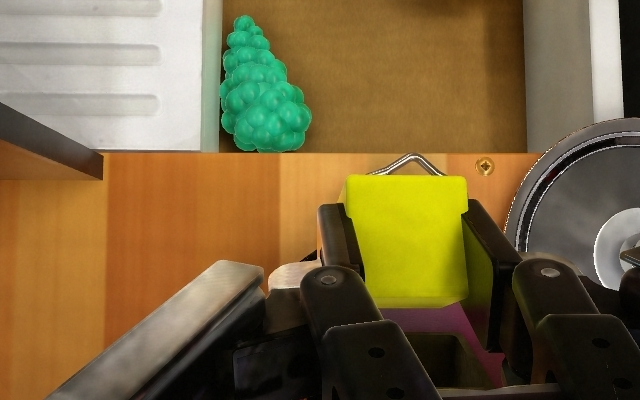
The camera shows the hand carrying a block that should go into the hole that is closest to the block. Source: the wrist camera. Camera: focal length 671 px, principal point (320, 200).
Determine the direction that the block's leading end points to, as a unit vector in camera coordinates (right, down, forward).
[0.01, 0.97, -0.25]
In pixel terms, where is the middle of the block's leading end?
(400, 303)
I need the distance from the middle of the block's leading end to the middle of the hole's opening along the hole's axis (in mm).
17.4 mm
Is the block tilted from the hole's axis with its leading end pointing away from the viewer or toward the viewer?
Toward
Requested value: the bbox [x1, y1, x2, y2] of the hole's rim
[344, 334, 486, 387]
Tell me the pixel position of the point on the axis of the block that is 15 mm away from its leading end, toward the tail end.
(398, 243)
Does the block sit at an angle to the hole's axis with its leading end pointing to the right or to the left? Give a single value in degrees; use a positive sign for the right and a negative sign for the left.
5
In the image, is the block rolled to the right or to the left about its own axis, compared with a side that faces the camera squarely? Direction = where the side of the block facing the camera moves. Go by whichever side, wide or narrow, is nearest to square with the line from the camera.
Right
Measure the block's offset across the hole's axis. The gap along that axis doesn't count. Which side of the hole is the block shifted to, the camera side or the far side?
The camera side, 6.8 mm.
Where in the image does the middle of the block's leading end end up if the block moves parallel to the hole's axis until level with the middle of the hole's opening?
(397, 368)
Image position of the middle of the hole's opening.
(409, 358)
